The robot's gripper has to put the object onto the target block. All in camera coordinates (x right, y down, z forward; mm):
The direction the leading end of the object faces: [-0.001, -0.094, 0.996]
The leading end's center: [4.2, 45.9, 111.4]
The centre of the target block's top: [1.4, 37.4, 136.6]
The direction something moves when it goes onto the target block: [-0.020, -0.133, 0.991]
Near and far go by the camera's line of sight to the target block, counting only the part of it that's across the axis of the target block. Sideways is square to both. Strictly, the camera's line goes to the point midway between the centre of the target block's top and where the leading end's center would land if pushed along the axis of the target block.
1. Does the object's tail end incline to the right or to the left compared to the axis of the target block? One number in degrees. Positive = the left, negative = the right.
+1

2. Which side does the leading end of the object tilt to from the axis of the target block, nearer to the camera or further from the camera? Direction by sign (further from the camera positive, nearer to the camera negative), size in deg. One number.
+2

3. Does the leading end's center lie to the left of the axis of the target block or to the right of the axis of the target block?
Right

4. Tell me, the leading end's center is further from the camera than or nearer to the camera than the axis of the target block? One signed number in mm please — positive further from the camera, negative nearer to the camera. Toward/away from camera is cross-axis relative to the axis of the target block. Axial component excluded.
+5.2
